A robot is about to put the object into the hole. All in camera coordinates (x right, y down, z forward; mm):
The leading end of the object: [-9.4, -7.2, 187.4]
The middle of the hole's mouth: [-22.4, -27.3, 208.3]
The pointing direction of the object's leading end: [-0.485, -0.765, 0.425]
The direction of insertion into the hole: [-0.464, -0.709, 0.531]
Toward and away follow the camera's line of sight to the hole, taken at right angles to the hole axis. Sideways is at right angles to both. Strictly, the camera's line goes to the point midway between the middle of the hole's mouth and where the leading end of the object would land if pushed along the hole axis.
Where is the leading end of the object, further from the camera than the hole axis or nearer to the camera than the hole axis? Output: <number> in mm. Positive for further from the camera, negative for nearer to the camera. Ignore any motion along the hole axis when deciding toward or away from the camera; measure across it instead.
-5.0

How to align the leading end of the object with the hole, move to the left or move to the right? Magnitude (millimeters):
0.2 mm right

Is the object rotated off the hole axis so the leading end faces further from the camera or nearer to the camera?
nearer
